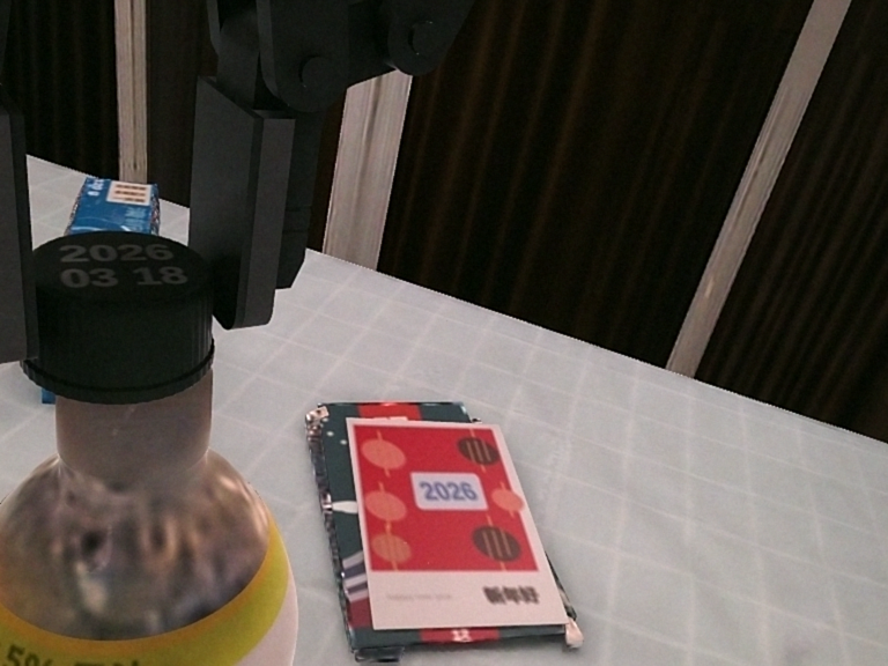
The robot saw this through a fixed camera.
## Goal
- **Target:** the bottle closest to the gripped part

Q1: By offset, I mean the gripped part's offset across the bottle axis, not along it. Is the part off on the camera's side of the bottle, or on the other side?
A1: the other side

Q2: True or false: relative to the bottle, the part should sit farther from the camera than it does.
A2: False

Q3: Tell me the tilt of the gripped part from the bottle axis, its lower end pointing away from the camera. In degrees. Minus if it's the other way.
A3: 0

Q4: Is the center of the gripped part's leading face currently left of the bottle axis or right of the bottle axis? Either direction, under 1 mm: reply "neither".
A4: Left
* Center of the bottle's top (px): [136, 371]
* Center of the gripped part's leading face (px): [120, 353]
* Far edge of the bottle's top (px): [136, 333]
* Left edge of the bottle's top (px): [54, 372]
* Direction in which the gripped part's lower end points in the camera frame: [-0.20, 0.86, 0.47]
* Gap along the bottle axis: 2 mm
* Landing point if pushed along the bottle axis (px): [120, 365]
